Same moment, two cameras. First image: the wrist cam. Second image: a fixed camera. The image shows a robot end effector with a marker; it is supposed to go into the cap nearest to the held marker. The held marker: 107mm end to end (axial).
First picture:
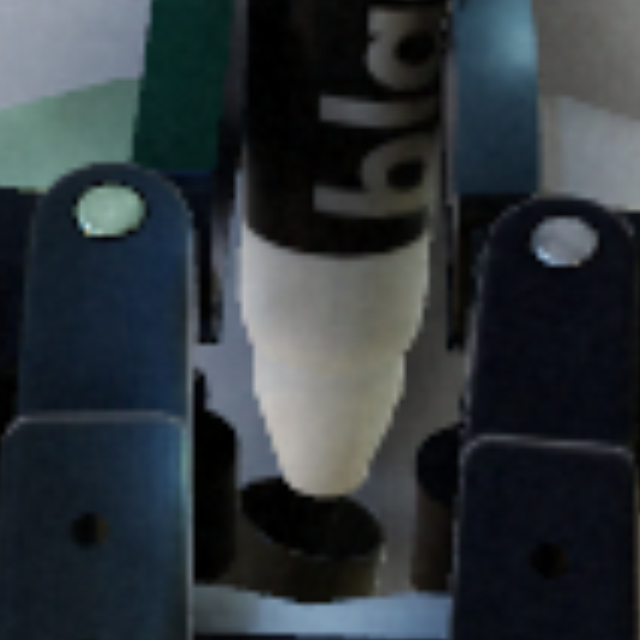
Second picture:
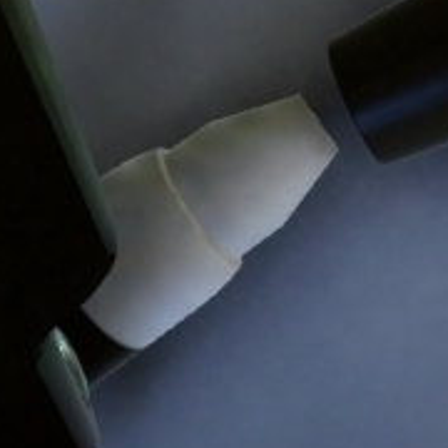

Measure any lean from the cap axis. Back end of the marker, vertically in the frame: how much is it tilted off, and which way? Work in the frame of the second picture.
11°, down
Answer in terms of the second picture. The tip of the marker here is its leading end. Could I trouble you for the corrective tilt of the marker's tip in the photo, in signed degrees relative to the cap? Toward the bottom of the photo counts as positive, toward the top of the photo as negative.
+11°
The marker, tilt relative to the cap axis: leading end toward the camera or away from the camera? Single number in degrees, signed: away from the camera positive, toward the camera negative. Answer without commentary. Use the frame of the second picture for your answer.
12
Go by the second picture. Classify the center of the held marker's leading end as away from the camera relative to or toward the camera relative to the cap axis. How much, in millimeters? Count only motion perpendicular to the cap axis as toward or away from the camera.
0.0 mm
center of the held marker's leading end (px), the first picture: (323, 474)
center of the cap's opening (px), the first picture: (310, 518)
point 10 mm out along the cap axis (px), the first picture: (339, 429)
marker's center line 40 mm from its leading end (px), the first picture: (341, 102)
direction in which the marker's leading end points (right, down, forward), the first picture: [-0.05, 0.95, 0.31]
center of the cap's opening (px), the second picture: (357, 103)
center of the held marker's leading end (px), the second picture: (319, 122)
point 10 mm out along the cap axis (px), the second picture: (280, 138)
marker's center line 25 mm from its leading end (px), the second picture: (131, 255)
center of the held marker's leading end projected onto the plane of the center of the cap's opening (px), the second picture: (357, 104)
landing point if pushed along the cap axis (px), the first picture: (309, 518)
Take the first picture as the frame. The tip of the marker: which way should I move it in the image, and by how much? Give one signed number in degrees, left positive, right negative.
13°
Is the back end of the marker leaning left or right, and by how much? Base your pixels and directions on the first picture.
Left, 13°
